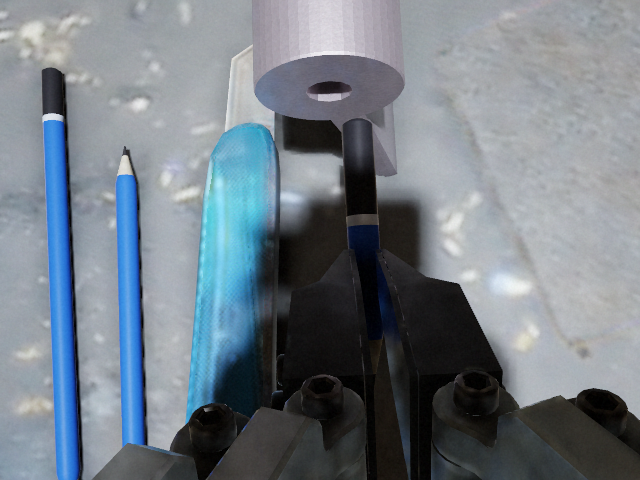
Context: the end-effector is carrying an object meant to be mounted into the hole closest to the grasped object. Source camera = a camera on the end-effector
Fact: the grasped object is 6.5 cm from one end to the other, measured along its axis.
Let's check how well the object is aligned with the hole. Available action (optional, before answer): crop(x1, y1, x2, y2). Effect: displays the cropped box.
crop(200, 0, 440, 240)
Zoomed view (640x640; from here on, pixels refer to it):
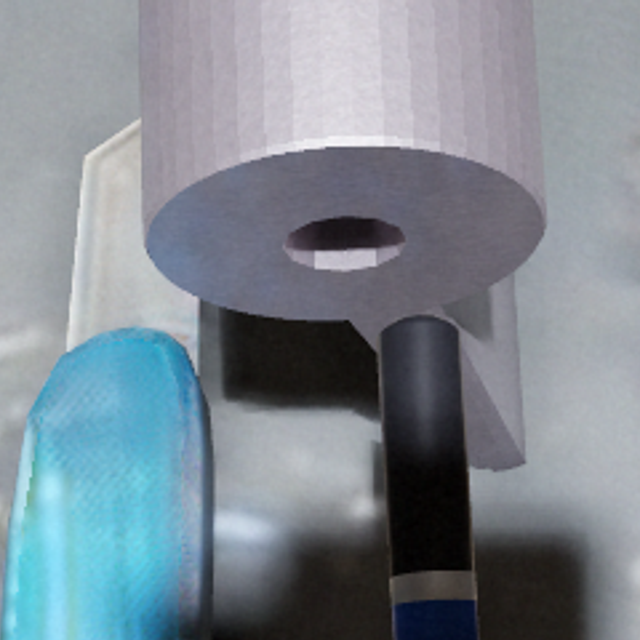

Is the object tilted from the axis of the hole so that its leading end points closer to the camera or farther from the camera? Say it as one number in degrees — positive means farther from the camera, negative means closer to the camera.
-6

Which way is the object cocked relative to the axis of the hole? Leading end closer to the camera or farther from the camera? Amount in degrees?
closer, 6°

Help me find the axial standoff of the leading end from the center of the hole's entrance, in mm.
5.9 mm

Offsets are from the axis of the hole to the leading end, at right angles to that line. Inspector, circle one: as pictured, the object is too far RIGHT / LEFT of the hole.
Right

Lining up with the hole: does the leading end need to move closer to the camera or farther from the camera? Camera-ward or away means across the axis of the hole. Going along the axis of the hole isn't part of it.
closer

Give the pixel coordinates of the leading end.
[417, 318]

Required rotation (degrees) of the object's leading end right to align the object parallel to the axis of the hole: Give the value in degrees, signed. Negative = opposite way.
0

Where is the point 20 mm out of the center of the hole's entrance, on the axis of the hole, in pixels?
[354, 460]

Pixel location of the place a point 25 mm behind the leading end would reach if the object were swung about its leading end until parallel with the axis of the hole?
[431, 588]

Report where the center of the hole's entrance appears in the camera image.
[344, 244]

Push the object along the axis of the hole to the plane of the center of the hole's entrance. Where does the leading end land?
[414, 256]

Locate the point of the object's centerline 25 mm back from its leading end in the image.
[433, 592]

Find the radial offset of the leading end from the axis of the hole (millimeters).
7.1 mm
